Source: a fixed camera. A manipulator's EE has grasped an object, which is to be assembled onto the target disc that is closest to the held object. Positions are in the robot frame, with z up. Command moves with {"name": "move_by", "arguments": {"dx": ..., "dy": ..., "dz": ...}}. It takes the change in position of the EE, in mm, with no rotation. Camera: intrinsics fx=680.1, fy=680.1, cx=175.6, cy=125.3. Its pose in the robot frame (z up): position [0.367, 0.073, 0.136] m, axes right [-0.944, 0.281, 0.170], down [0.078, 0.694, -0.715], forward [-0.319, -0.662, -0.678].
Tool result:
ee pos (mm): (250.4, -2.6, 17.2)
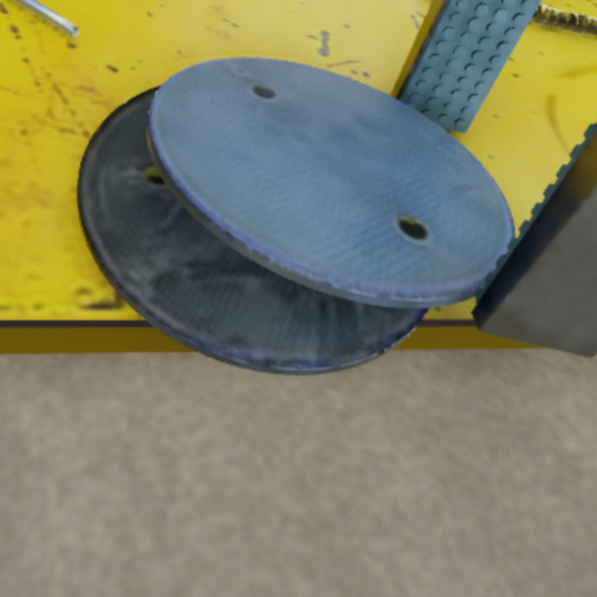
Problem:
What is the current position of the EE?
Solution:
(250.4, -2.6, 17.2)
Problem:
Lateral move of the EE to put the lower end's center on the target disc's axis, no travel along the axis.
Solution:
{"name": "move_by", "arguments": {"dx": 14.3, "dy": 0.5, "dz": 0.0}}
